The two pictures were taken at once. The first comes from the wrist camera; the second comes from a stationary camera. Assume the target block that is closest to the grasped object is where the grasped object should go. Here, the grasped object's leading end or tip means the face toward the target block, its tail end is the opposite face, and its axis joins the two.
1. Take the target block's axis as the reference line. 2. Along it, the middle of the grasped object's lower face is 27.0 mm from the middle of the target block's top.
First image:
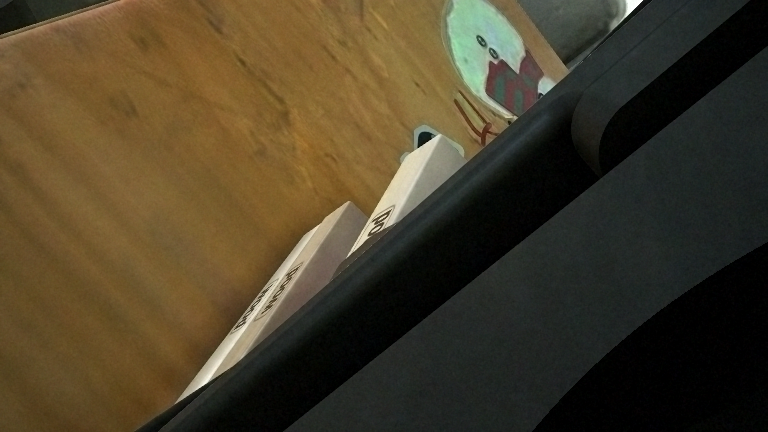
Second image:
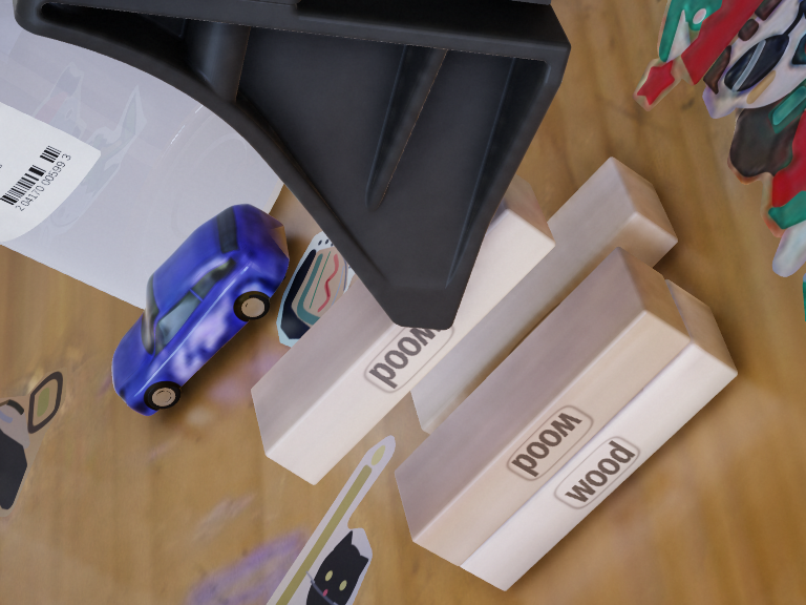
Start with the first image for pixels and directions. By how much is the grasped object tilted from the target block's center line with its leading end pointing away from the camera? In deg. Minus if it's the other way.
1.2
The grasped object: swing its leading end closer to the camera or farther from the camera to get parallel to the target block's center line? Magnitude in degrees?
closer, 1.2°
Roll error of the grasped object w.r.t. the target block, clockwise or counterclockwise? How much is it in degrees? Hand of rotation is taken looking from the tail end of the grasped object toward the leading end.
counterclockwise, 2.0°
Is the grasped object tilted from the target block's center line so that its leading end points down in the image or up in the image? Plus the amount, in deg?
up, 2.1°
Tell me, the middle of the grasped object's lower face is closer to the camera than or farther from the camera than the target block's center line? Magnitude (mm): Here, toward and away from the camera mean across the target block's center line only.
closer, 0.3 mm
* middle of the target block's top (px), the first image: [325, 312]
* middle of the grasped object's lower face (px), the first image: [386, 282]
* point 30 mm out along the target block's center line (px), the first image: [393, 276]
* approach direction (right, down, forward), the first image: [-0.62, 0.39, 0.68]
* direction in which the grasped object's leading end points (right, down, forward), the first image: [-0.62, 0.35, 0.70]
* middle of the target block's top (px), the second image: [513, 393]
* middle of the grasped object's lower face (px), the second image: [422, 336]
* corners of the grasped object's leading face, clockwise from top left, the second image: [531, 183], [558, 245], [314, 487], [298, 420]
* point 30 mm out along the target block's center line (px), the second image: [411, 331]
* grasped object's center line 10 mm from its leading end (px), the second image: [388, 313]
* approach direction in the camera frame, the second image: [0.74, 0.46, 0.49]
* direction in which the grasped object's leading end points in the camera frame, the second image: [0.72, 0.49, 0.49]
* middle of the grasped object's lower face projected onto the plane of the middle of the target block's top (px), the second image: [514, 392]
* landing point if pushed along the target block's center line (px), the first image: [325, 313]
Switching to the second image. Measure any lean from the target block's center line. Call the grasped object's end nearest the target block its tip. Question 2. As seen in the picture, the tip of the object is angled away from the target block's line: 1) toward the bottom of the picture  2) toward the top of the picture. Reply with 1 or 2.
1
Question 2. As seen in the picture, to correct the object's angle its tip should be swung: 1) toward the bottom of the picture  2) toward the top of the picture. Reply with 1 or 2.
2
